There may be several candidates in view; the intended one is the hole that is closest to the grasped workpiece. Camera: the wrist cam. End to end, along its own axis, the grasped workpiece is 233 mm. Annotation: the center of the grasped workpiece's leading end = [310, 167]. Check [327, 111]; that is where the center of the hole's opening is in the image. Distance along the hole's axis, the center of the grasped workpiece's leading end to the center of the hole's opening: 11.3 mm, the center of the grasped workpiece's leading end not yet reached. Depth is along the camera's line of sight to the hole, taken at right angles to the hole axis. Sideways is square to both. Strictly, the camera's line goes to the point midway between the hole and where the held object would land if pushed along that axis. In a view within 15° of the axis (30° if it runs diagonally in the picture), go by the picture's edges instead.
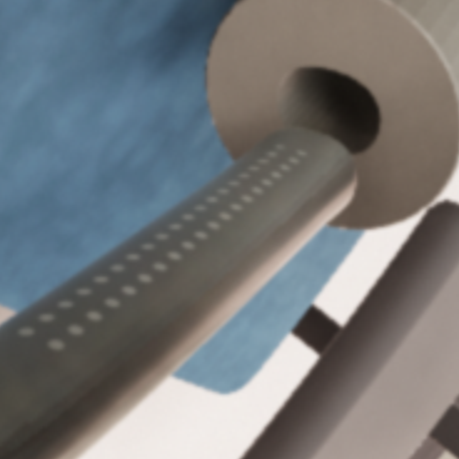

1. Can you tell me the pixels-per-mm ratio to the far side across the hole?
3.6
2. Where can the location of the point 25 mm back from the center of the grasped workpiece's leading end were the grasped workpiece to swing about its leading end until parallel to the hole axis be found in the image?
[262, 227]
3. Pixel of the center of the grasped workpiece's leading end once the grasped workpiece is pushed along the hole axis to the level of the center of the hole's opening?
[329, 143]
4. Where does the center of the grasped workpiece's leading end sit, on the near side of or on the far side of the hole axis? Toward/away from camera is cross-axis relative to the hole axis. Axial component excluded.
Far side
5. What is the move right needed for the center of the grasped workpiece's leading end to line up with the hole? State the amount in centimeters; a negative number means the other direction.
-0.50
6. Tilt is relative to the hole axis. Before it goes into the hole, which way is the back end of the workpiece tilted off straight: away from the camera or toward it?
The back end is tilted 12° toward the camera.
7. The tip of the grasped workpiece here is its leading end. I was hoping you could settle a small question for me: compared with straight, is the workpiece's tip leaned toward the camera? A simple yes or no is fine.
No
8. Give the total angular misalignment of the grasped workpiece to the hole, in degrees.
13
